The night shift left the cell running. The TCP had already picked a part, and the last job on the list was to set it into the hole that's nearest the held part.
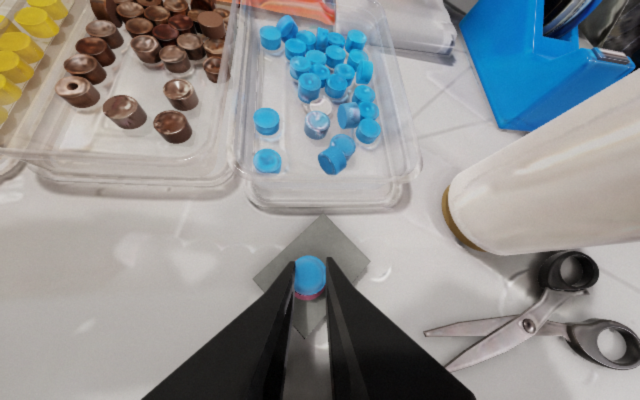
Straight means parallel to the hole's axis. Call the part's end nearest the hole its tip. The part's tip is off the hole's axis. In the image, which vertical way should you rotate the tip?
Up

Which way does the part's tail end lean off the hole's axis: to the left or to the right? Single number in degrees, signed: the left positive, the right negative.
+2

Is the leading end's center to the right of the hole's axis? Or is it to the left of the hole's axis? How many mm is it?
left, 1 mm
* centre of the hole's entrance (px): (307, 277)
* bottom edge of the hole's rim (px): (306, 296)
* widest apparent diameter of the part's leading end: 36 px
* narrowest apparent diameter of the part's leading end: 34 px
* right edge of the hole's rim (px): (324, 277)
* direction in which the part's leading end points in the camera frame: [-0.14, 0.45, 0.88]

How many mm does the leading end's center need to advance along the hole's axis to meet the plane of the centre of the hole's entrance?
Hard to tell when looking along the axis: probably 0 to 5 mm. A look from the side would settle it.
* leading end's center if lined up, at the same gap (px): (307, 277)
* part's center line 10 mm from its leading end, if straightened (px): (309, 277)
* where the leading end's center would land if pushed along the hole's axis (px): (306, 277)
